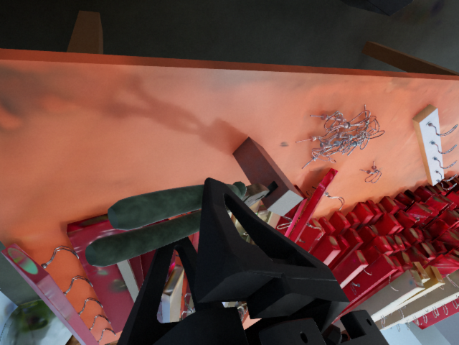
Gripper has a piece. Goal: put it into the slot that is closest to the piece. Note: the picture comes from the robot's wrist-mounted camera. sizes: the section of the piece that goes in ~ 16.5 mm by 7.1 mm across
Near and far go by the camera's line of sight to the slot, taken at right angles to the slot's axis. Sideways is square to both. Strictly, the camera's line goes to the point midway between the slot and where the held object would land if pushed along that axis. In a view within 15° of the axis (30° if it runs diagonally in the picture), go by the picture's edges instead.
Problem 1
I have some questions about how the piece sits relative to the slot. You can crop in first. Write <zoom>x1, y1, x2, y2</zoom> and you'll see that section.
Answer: <zoom>230, 130, 330, 230</zoom>
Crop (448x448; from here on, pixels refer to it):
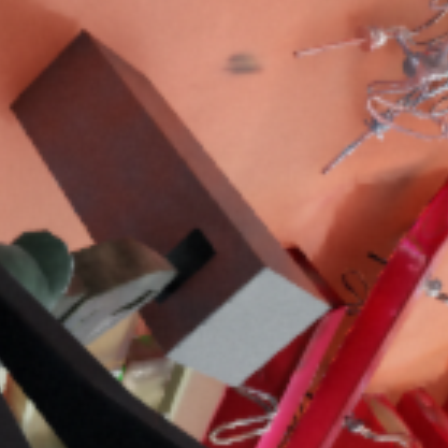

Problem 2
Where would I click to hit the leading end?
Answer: (161, 277)

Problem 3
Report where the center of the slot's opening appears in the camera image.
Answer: (178, 265)

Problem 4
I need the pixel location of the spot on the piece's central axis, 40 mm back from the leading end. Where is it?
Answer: (77, 300)

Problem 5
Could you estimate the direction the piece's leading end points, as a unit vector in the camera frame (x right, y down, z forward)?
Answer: [0.55, -0.05, 0.83]

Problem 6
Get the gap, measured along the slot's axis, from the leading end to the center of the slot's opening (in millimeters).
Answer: 3.9 mm

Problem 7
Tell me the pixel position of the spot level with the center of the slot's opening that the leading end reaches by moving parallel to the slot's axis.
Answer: (170, 282)

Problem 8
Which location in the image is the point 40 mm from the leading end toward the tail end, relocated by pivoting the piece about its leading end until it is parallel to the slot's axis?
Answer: (57, 222)

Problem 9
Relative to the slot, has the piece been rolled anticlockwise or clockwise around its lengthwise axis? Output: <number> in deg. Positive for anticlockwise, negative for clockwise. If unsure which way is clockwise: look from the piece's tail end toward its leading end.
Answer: -1

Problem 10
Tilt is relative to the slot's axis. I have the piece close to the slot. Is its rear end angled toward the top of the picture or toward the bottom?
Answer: Bottom

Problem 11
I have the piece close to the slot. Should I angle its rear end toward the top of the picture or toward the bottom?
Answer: Top

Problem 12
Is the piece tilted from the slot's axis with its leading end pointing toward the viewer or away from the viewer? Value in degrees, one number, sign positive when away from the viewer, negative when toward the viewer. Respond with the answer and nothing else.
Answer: 17
